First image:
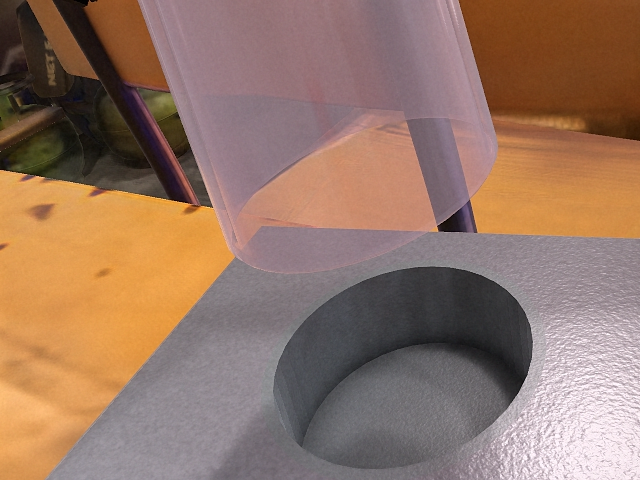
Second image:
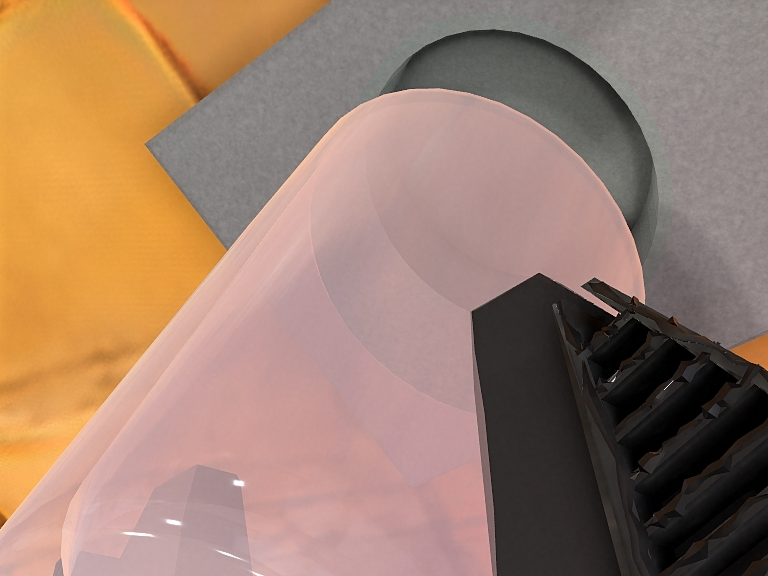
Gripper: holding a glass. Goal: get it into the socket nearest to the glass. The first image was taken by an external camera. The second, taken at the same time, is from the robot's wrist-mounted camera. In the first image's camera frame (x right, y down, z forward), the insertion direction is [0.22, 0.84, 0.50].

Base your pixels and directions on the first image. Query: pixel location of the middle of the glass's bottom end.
(360, 185)

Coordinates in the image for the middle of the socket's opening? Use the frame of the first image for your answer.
(400, 351)

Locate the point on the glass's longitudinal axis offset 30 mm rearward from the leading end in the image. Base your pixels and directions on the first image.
(318, 47)

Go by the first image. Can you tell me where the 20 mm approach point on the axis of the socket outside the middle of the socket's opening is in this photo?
(386, 282)

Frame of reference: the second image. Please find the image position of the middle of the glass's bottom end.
(465, 268)

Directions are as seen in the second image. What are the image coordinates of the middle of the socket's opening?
(508, 188)

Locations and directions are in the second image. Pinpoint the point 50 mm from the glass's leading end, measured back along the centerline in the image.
(380, 450)

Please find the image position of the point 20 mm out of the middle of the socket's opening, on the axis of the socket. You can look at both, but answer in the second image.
(498, 223)

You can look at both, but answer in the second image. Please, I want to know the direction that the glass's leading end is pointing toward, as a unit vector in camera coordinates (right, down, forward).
[0.29, -0.47, 0.83]

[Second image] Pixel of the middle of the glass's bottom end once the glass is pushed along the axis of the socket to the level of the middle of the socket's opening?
(494, 185)

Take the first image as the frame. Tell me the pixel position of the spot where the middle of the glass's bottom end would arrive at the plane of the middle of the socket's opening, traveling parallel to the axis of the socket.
(394, 344)

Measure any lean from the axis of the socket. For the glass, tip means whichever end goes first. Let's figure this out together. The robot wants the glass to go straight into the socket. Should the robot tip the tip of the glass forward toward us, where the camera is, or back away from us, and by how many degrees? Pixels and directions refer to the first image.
Back away from us, 2 degrees.

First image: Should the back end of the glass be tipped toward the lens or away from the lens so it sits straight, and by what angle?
Toward the lens, 2°

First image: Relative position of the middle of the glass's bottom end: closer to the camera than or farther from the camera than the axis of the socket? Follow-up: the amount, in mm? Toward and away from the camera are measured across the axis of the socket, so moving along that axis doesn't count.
farther, 2.9 mm

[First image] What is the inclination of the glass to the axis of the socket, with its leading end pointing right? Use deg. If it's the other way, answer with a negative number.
4

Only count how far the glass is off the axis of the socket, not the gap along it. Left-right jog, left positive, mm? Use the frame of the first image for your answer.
-1.0 mm

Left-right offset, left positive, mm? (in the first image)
1.0 mm

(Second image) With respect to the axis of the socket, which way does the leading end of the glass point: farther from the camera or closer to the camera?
closer

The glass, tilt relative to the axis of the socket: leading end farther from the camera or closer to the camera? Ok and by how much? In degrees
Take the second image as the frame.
closer, 4°
